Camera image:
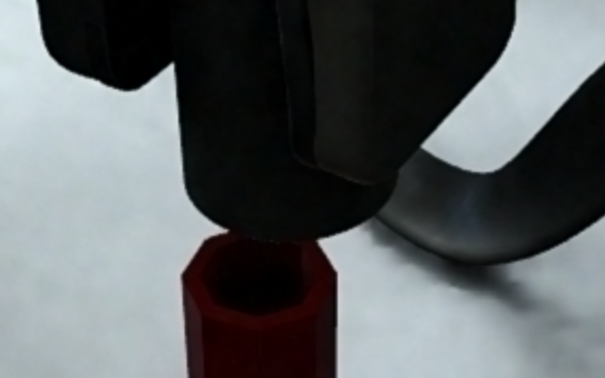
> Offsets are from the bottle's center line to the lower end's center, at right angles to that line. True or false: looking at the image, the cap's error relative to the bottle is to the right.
True
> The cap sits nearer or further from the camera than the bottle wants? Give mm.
Further, 0.6 mm.
